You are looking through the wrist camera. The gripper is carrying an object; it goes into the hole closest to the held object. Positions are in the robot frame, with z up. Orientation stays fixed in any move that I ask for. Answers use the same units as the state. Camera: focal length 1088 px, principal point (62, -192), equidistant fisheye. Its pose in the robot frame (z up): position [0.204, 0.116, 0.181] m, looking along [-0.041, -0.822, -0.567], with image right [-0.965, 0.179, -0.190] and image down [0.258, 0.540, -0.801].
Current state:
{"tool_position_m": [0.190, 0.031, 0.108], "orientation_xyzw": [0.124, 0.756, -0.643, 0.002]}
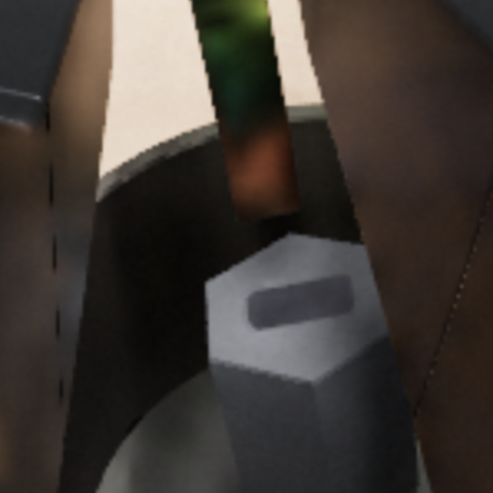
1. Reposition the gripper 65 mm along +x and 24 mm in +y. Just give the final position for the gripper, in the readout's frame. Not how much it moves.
[0.255, 0.055, 0.108]
